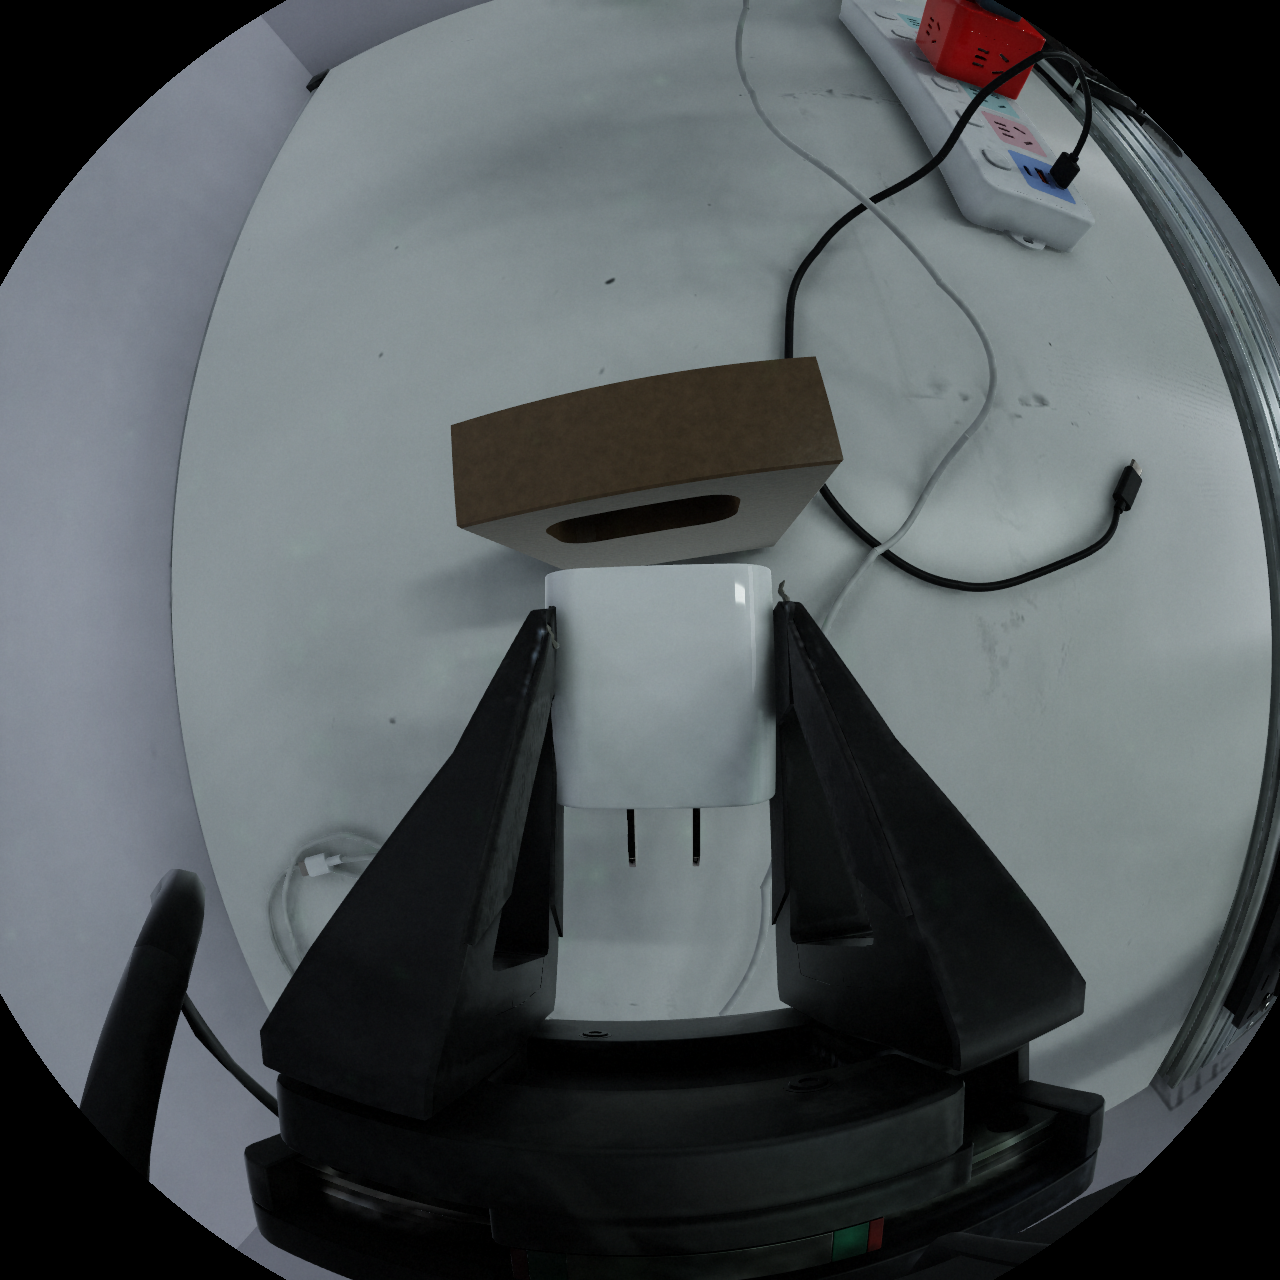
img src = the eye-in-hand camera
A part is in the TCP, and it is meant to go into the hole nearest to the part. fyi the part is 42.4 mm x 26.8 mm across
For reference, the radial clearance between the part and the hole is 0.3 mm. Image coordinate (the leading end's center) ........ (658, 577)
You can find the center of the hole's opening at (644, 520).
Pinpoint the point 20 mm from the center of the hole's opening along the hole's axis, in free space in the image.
(657, 607)
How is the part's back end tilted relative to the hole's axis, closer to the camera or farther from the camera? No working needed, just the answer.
closer
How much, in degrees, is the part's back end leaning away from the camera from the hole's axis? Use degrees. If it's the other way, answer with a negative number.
-3
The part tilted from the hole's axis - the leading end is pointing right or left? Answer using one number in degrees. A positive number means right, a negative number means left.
7
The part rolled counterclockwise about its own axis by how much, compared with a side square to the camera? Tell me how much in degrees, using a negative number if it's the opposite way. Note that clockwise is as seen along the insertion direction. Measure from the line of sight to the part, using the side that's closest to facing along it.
1
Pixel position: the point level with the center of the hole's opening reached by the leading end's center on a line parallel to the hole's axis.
(647, 505)
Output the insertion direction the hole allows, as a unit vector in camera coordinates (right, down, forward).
[-0.14, -0.99, 0.00]
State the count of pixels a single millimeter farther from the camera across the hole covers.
1.0
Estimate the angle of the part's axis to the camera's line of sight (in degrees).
80 degrees
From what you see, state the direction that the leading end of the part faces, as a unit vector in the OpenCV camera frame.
[-0.02, -1.00, 0.04]
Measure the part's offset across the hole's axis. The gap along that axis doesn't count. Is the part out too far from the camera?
No
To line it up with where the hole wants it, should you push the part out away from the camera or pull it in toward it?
Push out
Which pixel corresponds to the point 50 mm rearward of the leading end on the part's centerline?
(663, 828)
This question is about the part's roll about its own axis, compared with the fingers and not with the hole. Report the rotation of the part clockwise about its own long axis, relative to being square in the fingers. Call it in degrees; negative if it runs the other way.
-4
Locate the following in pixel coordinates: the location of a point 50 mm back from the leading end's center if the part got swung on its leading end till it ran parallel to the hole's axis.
(692, 821)
